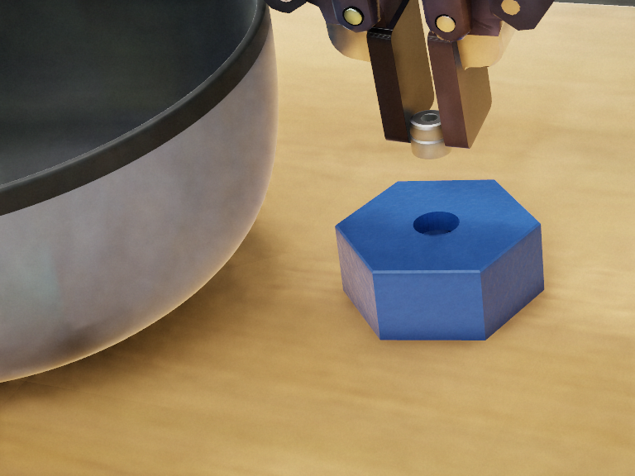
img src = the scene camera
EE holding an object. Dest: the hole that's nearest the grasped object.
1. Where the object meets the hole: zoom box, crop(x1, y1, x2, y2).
crop(300, 80, 510, 290)
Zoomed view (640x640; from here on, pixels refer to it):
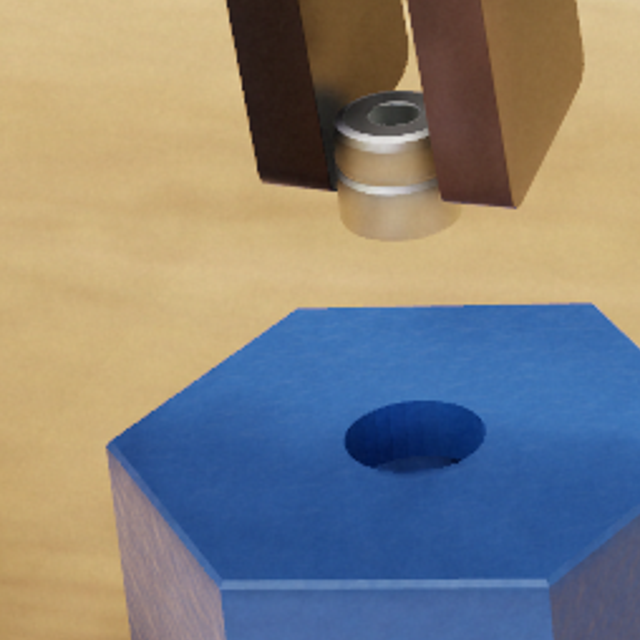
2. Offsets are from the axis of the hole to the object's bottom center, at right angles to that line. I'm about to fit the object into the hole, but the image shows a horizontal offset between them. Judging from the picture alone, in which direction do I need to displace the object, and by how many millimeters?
Left, 0.6 mm.
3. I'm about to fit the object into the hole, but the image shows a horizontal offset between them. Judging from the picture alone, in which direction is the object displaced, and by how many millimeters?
Right, 0.6 mm.
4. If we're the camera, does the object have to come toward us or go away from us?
away from us
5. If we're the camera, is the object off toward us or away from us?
toward us
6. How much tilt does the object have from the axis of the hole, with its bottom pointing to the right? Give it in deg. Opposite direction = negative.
-1
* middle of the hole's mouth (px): (414, 436)
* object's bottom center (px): (401, 214)
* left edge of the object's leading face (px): (339, 219)
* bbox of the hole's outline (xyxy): [344, 400, 485, 472]
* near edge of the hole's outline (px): (418, 472)
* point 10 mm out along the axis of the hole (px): (406, 342)
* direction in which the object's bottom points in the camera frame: [0.10, 0.86, 0.50]
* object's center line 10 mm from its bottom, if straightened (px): (392, 115)
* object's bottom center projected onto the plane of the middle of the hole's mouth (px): (423, 453)
